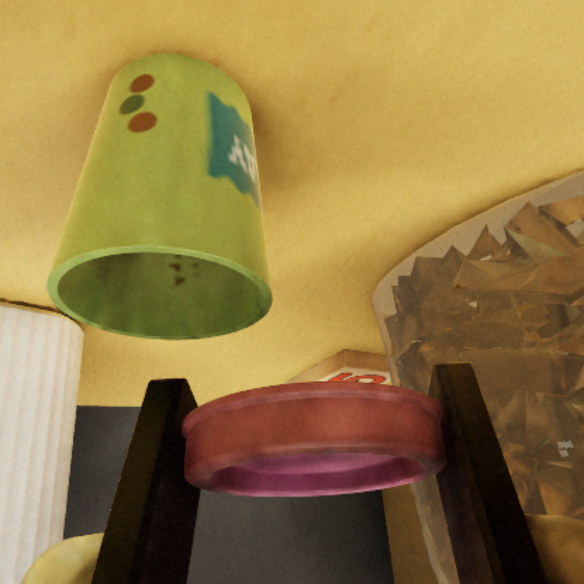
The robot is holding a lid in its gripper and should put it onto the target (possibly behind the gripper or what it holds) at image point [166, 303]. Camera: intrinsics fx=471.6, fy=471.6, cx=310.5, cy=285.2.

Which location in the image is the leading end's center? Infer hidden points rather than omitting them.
(313, 425)
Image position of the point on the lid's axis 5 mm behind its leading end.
(314, 452)
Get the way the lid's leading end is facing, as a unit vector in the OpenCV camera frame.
[-0.05, -0.85, 0.52]
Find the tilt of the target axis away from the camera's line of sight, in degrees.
65°
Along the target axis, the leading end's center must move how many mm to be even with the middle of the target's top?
26.5 mm
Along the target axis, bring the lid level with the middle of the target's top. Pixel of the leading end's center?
(305, 301)
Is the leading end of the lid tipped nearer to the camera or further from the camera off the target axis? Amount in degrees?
Further, 5°
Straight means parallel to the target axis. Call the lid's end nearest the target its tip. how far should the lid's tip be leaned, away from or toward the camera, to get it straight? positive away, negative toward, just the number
-5°
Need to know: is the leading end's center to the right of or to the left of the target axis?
Right
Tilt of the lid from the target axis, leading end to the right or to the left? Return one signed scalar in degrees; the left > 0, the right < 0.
-1
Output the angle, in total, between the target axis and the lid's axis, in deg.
5°
